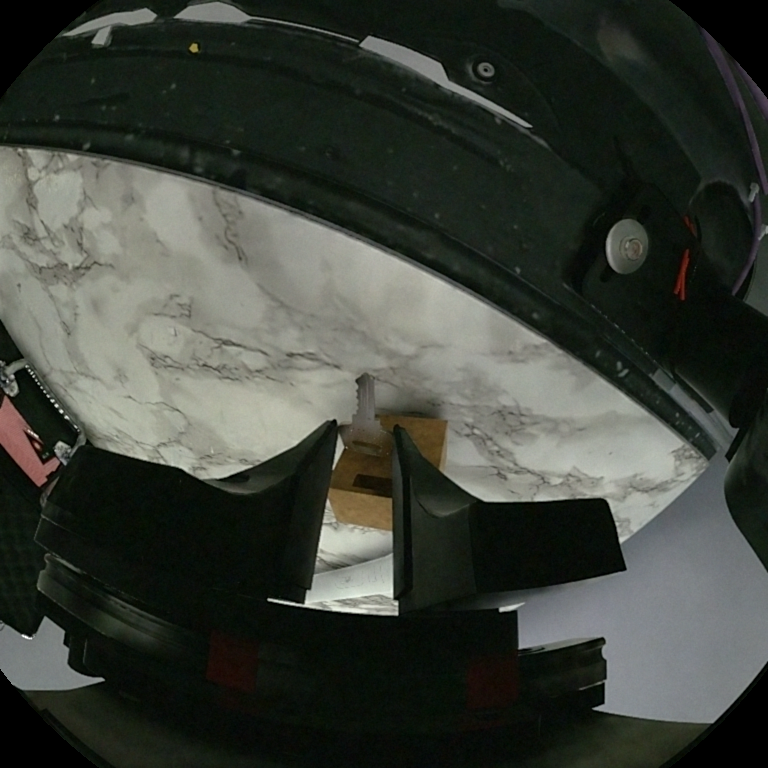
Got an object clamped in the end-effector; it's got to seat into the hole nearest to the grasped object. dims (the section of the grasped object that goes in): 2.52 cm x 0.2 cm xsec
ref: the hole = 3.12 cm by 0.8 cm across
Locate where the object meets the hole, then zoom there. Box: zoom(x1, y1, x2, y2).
zoom(240, 300, 470, 530)
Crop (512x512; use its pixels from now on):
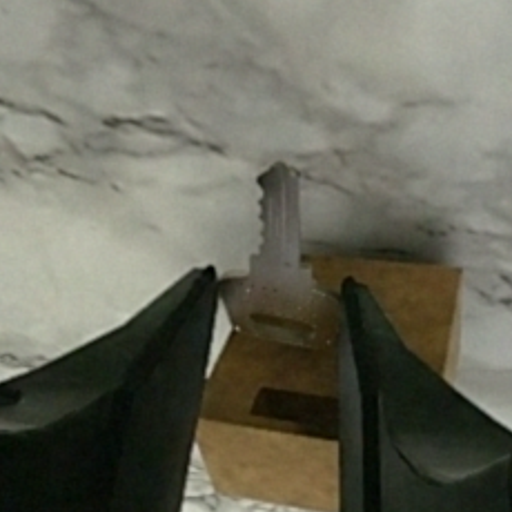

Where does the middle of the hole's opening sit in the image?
(325, 411)

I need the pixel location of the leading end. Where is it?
(281, 339)

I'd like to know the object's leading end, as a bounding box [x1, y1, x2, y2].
[233, 325, 330, 352]

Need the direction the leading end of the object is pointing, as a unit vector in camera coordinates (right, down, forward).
[-0.03, 0.71, 0.70]

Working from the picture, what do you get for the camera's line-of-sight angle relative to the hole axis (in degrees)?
39

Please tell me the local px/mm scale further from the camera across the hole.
3.7

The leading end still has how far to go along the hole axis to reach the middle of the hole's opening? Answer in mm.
7 mm

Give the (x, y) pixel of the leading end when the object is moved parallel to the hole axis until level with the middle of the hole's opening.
(285, 361)

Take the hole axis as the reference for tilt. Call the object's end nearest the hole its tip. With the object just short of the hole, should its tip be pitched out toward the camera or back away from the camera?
Out toward the camera

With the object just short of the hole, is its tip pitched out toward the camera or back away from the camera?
Back away from the camera

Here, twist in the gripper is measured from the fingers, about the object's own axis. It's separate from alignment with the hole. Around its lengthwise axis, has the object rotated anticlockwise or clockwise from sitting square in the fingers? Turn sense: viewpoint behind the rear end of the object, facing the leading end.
clockwise

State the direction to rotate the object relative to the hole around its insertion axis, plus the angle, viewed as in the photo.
clockwise, 2°

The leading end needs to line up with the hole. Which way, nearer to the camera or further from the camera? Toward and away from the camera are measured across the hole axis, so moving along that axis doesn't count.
nearer

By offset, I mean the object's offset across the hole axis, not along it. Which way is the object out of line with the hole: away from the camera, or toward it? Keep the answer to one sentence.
It is out of line away from the camera.

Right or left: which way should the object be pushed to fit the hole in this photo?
It should be pushed to the right.
